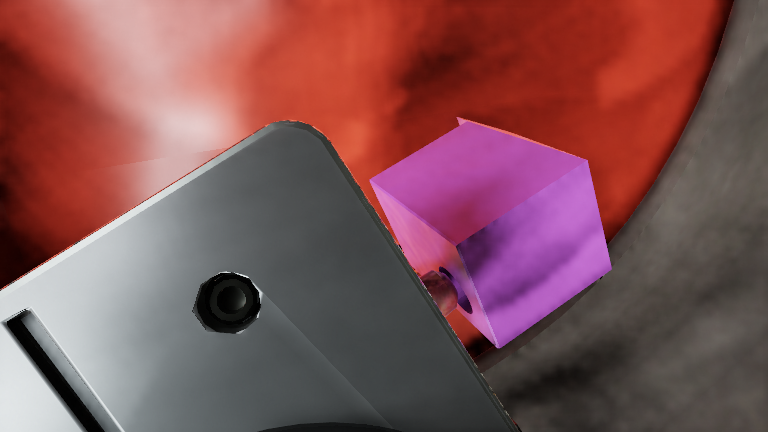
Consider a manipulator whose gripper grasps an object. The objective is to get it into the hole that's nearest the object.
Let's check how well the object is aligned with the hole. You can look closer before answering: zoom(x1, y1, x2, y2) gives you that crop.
zoom(390, 220, 490, 320)
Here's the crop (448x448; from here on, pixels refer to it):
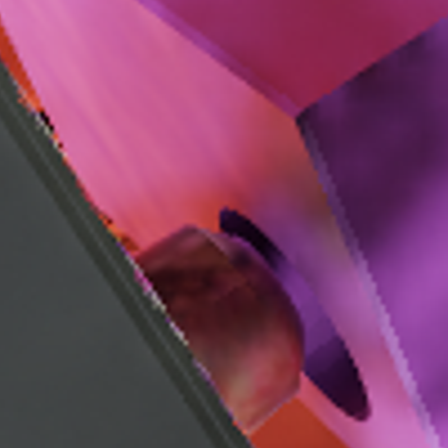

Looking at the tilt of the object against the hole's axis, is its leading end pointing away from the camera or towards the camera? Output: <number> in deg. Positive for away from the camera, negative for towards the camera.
-1

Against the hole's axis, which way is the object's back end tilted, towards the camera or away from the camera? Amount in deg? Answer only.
away, 1 degree

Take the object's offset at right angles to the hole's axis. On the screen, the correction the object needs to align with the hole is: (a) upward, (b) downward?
(b) downward

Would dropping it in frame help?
Yes

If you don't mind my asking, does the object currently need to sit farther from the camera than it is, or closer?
farther

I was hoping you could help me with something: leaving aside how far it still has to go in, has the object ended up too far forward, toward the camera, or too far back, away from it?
forward

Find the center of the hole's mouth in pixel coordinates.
(292, 314)

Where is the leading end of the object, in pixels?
(277, 284)

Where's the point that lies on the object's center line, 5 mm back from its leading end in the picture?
(216, 324)

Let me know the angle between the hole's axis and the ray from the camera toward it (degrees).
77 degrees

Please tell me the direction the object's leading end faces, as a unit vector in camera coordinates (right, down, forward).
[0.84, -0.52, 0.16]

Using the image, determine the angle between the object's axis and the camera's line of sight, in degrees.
79 degrees

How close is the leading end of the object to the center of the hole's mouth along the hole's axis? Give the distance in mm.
0.1 mm

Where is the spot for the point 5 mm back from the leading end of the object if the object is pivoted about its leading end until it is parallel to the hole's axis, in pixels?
(217, 324)

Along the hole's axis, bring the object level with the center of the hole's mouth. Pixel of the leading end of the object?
(279, 283)

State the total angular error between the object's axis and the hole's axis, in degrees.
1 degree
